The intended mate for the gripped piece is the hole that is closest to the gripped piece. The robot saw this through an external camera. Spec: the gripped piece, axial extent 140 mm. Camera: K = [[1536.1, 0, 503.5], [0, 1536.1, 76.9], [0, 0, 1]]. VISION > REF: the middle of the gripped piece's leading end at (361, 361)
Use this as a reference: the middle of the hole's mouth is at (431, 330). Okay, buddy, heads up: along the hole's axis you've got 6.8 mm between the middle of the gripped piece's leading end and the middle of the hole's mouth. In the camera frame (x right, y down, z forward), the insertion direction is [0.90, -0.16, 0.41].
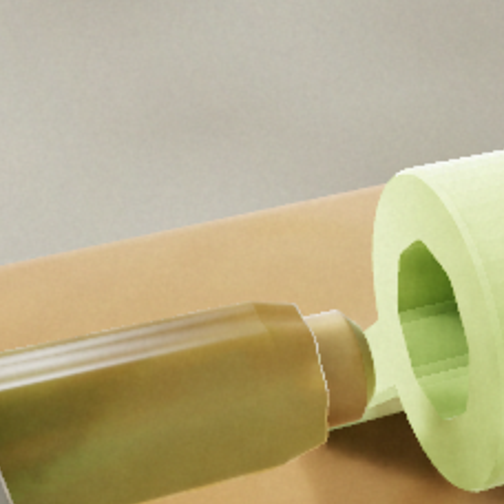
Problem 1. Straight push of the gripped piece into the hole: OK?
No. Shift the gripped piece 1.2 mm toward the top of the picture and 1.1 mm toward the viewer. Then slide it straight in.
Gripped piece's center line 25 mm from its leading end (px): (80, 428)
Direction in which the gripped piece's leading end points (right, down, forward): [0.89, -0.14, 0.43]
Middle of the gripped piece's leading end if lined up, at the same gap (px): (361, 347)
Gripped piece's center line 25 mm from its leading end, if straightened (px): (79, 431)
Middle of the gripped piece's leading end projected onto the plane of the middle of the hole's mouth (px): (430, 344)
